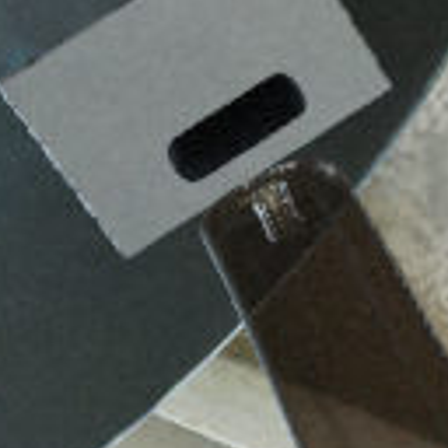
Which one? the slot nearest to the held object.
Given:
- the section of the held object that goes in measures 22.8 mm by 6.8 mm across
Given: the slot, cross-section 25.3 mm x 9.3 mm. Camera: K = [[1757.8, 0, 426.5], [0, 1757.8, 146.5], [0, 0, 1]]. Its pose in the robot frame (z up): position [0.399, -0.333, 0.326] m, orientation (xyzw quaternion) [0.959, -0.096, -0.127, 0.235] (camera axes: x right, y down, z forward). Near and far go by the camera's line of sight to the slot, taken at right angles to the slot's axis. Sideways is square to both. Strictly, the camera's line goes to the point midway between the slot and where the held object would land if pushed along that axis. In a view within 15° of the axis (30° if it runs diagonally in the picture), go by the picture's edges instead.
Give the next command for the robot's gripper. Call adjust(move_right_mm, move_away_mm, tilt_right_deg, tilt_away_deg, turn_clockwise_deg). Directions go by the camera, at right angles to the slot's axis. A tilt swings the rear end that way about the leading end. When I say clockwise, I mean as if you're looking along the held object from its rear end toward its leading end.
adjust(0.9, 2.4, 0, 5, -7)
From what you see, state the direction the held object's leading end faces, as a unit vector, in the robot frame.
[-0.47, -0.09, -0.88]
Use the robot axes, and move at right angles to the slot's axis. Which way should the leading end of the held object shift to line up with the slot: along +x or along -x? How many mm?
1 mm +x
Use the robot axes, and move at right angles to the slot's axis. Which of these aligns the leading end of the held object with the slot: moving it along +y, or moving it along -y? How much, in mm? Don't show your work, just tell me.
2 mm -y
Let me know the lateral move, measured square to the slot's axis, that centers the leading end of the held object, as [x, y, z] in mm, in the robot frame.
[1.1, -2.2, -0.6]
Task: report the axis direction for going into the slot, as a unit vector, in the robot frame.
[-0.48, 0.00, -0.88]
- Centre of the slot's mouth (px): (236, 127)
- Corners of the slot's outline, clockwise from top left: (158, 147), (286, 65), (313, 108), (188, 189)
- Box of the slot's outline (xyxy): [158, 65, 313, 189]
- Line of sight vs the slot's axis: 23°
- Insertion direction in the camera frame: [-0.28, -0.36, 0.89]
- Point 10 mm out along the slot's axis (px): (248, 148)
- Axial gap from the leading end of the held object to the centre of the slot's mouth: 32 mm
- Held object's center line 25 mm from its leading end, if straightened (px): (300, 257)
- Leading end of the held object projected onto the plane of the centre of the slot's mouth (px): (226, 118)
